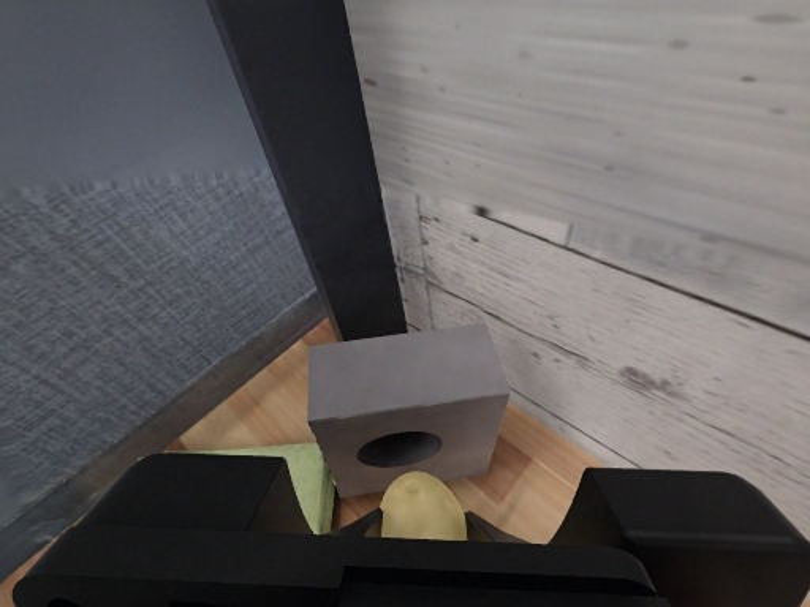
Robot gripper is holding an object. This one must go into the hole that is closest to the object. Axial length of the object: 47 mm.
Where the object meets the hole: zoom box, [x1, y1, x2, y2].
[320, 380, 490, 550]
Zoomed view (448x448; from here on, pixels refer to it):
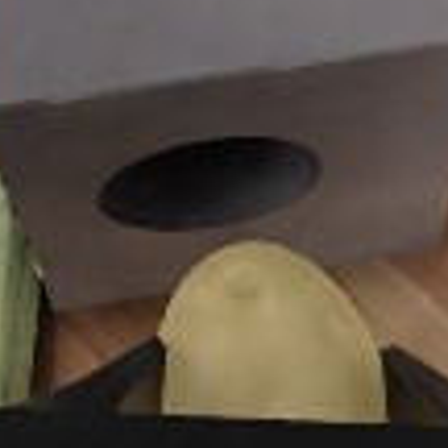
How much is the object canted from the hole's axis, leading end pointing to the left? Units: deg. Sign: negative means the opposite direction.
+3
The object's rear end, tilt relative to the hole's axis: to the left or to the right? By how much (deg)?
3 deg right
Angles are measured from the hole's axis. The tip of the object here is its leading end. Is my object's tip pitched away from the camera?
No.
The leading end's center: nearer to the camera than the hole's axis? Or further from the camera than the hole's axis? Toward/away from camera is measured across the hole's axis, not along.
Nearer
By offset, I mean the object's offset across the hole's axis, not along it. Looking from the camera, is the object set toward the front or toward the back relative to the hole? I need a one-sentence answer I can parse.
It is set toward the front.
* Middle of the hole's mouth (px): (211, 187)
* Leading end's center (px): (235, 245)
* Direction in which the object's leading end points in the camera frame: [-0.21, -0.80, 0.55]
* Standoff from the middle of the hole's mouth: 12 mm
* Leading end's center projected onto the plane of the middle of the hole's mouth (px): (224, 170)
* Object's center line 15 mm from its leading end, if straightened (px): (252, 354)
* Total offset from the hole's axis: 6 mm
